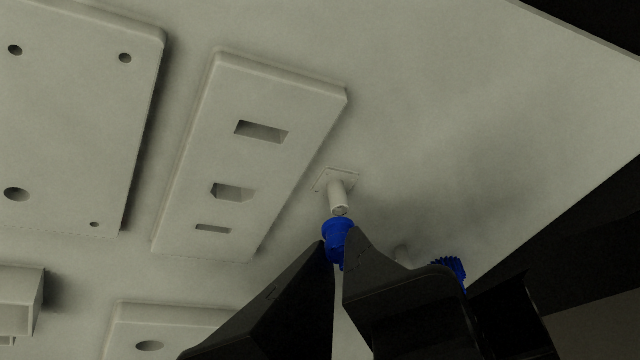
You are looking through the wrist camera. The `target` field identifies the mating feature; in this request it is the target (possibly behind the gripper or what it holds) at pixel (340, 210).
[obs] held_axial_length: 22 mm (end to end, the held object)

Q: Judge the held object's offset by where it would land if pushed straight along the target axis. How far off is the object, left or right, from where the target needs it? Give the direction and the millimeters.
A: 2.4 mm left
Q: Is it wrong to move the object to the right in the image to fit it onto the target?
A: No
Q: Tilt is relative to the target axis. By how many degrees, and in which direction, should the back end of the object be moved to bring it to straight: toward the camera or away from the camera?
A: 6.9°, away from the camera
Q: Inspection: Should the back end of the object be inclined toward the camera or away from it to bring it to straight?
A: The back end should be inclined 6.9° away from the camera.
